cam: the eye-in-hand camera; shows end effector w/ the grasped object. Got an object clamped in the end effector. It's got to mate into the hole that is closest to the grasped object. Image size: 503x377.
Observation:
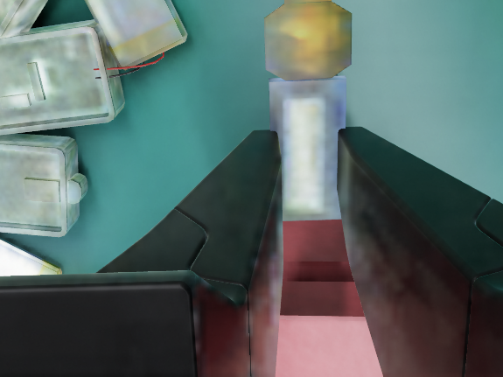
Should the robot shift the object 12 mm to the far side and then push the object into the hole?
Not yet. Tilt the object's rear end 10° to the far side, pivoting on its leading end. Turn it 7° clockwise, as seen from its rear end. Then make that move, and slide it straight in.
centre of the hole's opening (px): [309, 271]
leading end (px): [307, 218]
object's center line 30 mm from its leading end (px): [306, 51]
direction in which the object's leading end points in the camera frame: [0.04, 0.94, 0.35]
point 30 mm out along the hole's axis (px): [302, 119]
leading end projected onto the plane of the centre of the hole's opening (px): [311, 308]
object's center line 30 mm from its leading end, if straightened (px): [299, 42]
